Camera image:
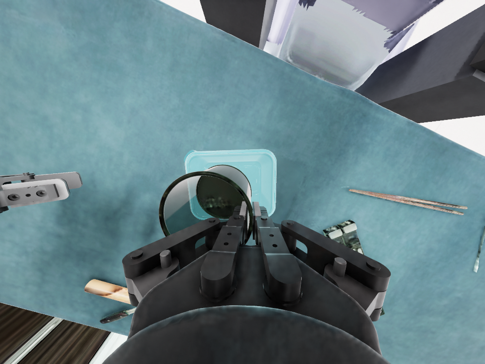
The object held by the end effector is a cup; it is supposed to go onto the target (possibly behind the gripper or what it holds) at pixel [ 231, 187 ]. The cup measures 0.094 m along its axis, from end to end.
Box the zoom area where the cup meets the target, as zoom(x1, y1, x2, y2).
zoom(150, 110, 290, 250)
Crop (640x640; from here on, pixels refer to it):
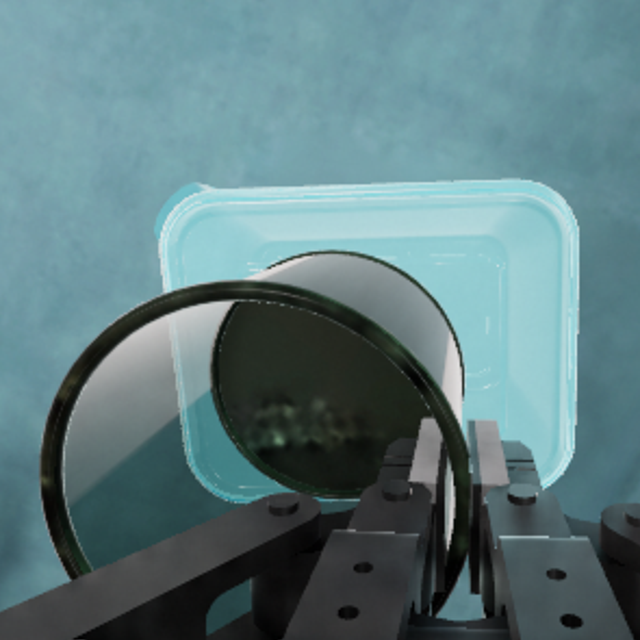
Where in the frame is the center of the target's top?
(374, 355)
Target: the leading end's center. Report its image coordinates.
(337, 377)
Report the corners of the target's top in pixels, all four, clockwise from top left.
(235, 265), (504, 256), (505, 439), (253, 446)
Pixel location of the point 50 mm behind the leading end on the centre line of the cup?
(301, 428)
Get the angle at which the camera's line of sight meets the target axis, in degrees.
17°
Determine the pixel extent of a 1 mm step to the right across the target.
2.9
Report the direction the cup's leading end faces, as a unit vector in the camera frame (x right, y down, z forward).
[0.06, -0.20, 0.98]
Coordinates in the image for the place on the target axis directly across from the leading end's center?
(371, 365)
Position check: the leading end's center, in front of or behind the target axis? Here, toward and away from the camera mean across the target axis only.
Behind
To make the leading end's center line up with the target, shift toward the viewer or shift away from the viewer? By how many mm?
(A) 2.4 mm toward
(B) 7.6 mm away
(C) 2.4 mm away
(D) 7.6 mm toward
D
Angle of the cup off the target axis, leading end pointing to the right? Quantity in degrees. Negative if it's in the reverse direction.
4
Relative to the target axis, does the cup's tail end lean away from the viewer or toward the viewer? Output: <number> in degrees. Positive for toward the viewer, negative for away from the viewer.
1
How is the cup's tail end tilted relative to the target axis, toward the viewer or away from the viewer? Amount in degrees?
Toward, 1°
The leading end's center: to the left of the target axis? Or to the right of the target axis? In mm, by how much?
Left, 9.6 mm
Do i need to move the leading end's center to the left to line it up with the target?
No
